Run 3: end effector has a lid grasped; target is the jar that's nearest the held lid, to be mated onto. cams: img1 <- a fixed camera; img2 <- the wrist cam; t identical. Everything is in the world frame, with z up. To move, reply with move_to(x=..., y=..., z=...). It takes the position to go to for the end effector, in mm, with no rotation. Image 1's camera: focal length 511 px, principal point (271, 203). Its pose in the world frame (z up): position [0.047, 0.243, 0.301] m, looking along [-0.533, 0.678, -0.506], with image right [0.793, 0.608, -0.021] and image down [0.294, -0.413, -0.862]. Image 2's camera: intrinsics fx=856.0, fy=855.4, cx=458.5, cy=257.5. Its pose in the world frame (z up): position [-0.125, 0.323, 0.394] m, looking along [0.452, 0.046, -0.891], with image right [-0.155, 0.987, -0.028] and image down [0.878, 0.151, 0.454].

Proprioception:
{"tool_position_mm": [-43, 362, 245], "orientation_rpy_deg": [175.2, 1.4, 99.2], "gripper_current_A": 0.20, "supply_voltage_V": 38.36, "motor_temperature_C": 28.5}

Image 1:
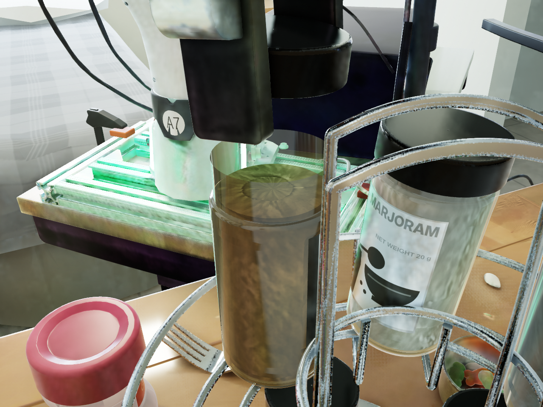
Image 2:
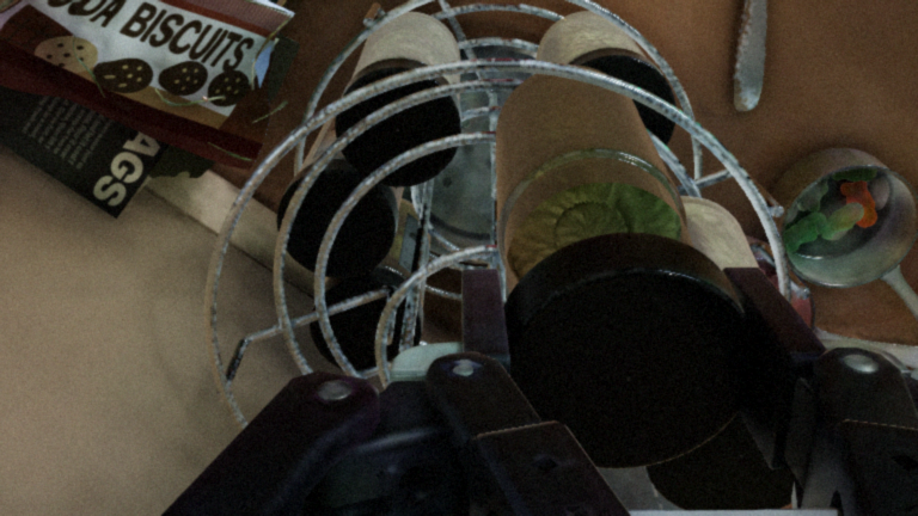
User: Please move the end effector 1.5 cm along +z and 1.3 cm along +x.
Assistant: move_to(x=-30, y=362, z=260)

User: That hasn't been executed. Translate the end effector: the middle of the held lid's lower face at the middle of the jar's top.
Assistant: move_to(x=-43, y=362, z=206)
